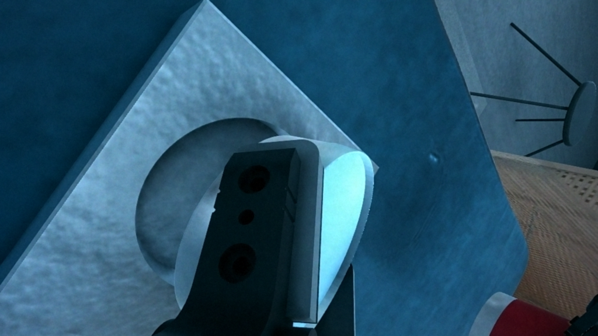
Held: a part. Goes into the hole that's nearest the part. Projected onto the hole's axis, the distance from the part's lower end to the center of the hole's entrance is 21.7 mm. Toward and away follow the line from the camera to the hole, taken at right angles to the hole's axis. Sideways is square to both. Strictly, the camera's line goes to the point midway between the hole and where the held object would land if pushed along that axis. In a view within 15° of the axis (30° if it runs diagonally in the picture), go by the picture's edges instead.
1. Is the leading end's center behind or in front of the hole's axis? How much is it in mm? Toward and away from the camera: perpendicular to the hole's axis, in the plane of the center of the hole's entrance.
1.5 mm in front

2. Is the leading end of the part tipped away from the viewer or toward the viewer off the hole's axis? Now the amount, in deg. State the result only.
22° toward

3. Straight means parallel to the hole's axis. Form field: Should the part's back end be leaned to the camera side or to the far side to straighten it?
The back end should be leaned 22° to the camera side.

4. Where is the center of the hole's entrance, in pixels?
(239, 210)

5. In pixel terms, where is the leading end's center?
(260, 228)

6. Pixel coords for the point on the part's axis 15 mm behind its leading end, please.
(292, 247)

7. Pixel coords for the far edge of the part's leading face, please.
(285, 260)

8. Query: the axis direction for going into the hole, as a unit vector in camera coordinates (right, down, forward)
[-0.55, -0.25, 0.80]

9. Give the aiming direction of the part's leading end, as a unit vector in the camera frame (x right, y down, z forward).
[-0.81, -0.34, 0.48]

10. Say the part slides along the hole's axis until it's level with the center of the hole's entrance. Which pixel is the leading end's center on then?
(238, 207)

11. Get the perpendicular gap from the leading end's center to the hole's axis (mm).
1.5

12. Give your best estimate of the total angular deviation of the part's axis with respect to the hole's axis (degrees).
24
